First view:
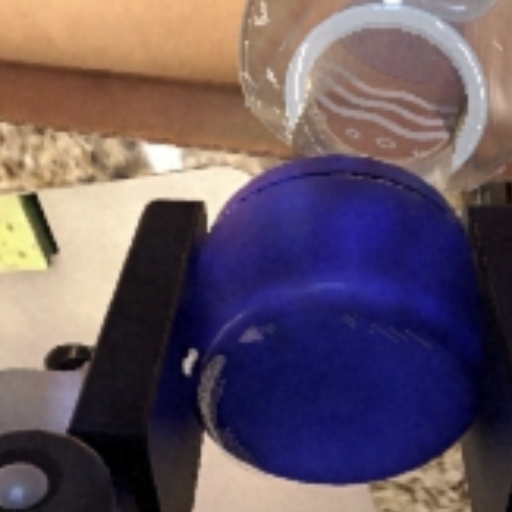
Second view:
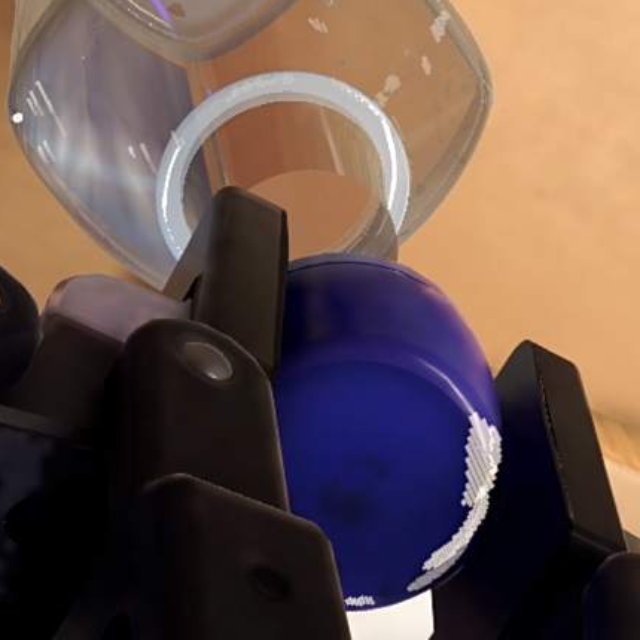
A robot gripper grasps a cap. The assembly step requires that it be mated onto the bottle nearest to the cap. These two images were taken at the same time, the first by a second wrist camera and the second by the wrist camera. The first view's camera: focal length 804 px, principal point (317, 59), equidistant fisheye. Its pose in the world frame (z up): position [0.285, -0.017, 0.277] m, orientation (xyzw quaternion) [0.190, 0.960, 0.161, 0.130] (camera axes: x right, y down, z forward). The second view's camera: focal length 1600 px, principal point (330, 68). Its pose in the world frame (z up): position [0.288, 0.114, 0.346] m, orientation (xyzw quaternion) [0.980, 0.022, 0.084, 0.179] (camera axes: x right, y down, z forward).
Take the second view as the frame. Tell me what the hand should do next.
Swing the cap's back end 4.5° right and 8.3° farther from the camera, pivoting on its leading end. Then slide it straight on.
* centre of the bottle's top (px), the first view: (370, 156)
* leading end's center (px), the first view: (337, 262)
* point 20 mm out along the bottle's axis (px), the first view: (348, 234)
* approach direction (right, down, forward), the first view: [0.19, -0.36, 0.91]
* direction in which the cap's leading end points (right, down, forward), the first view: [0.03, -0.41, 0.91]
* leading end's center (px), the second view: (339, 381)
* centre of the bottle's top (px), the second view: (303, 258)
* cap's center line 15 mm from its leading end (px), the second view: (347, 449)
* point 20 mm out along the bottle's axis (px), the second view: (330, 344)
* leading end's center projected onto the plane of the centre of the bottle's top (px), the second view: (304, 262)
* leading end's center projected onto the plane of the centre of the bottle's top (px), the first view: (368, 153)
